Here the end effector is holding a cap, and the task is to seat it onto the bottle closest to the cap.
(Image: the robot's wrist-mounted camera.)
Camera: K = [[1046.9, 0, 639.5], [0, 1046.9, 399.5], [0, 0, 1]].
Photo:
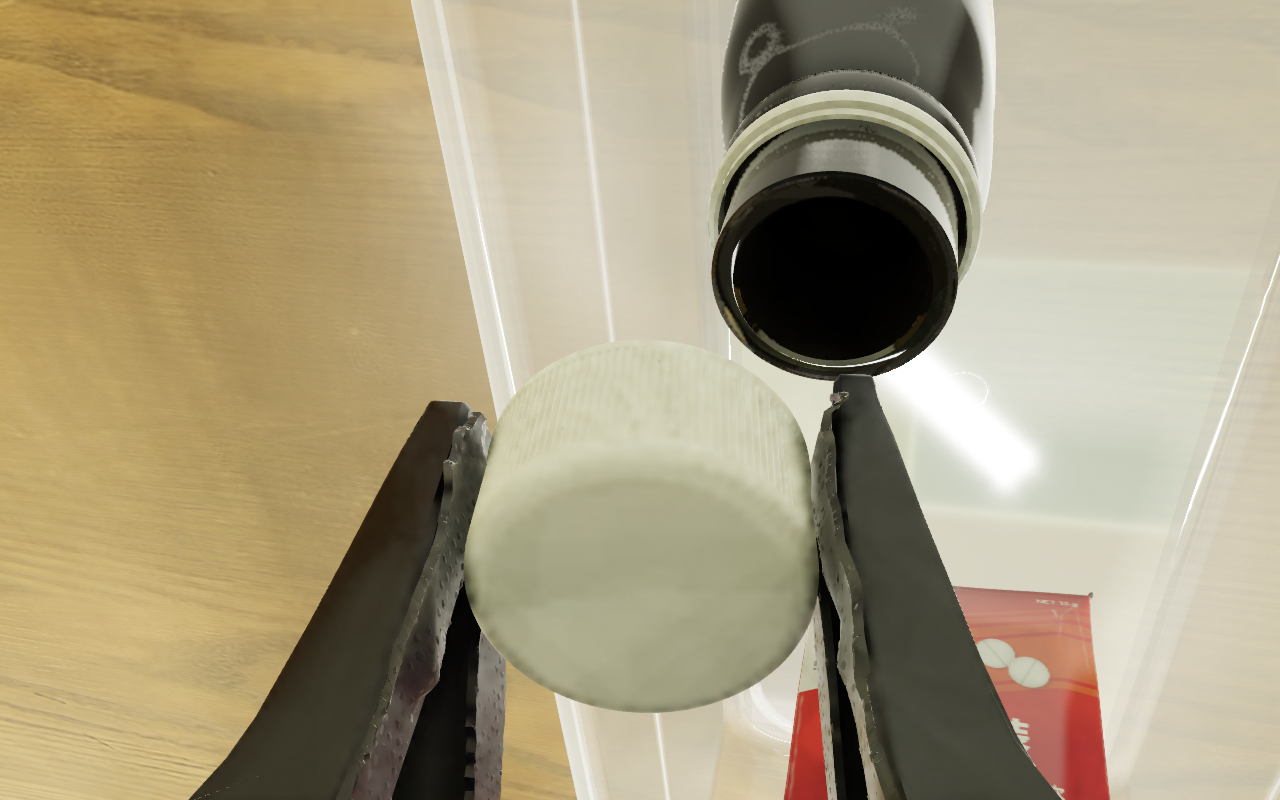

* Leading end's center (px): [648, 478]
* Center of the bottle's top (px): [830, 286]
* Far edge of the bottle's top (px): [801, 380]
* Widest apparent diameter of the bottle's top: 249 px
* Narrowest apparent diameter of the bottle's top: 210 px
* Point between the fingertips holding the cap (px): [649, 415]
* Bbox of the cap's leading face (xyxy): [488, 338, 809, 596]
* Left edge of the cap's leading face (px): [489, 451]
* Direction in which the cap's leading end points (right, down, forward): [0.05, -0.54, 0.84]
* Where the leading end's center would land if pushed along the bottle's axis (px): [691, 347]

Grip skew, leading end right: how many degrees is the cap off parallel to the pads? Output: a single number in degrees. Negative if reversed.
0

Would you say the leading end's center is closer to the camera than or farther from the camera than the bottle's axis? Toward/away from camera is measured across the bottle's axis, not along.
Farther

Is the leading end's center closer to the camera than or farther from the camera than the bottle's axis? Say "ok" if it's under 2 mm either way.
Farther

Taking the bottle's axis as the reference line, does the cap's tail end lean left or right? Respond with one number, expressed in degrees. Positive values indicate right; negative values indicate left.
9

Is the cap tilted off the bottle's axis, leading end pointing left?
Yes

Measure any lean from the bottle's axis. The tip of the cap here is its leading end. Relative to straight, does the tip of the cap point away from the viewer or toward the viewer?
away

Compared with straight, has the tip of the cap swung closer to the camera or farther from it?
farther
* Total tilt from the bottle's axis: 12°
